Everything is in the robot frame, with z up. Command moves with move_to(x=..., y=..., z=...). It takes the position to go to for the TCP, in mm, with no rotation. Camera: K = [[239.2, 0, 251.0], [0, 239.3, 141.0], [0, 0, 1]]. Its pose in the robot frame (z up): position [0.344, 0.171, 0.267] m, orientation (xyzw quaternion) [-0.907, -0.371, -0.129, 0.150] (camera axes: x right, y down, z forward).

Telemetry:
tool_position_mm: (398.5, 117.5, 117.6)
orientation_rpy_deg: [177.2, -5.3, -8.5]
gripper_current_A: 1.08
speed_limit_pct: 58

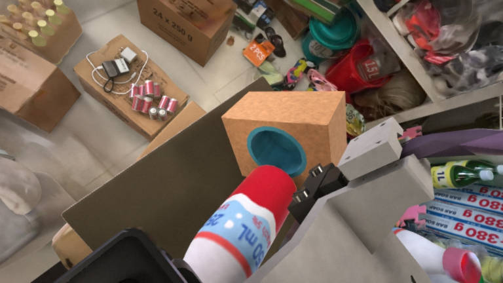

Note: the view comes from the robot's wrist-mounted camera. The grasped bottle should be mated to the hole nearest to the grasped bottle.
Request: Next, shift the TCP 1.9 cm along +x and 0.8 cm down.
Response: move_to(x=417.5, y=117.5, z=109.6)

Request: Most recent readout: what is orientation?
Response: [177.2, -5.3, -8.5]
